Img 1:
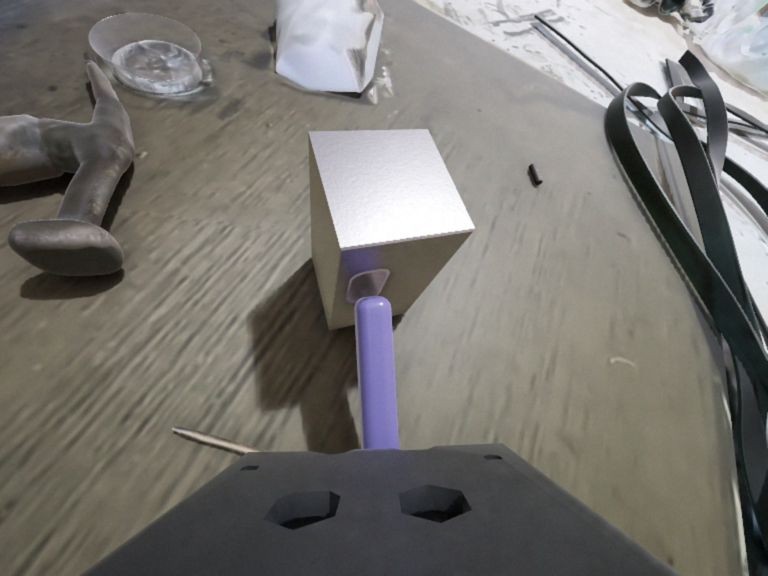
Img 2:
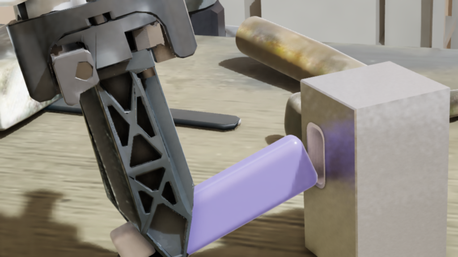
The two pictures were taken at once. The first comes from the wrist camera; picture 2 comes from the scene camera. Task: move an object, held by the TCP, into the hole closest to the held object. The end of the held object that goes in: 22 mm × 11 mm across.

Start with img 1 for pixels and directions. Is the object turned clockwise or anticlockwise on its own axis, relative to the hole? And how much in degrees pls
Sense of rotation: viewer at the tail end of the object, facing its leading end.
Anticlockwise, 7°
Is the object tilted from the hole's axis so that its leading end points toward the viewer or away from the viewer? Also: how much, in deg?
Toward, 19°
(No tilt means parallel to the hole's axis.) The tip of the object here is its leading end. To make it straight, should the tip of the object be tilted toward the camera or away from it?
The tip should be tilted 19° away from the camera.
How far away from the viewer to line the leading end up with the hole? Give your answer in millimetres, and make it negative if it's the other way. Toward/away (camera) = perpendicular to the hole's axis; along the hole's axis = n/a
+0.5
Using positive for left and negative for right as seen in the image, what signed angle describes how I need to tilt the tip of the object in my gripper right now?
13°
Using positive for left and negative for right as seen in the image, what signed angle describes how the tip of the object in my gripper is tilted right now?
-13°
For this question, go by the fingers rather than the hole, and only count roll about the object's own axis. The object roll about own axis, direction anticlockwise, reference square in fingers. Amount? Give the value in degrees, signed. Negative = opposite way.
-7
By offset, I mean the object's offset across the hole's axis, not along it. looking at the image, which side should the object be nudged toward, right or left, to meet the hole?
left
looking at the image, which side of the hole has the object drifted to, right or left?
right
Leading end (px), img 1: [370, 296]
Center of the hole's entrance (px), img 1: [366, 287]
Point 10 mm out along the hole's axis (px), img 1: [373, 314]
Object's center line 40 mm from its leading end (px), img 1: [377, 416]
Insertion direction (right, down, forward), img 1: [-0.29, -0.90, 0.34]
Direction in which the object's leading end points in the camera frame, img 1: [-0.05, -1.00, 0.04]
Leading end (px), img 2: [307, 156]
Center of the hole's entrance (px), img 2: [315, 155]
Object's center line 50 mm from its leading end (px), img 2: [194, 219]
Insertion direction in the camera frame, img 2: [0.90, -0.20, 0.39]
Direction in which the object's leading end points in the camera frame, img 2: [0.87, -0.48, 0.11]
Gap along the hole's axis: 3.9 mm
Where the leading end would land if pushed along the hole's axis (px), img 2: [316, 154]
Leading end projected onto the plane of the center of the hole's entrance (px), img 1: [367, 286]
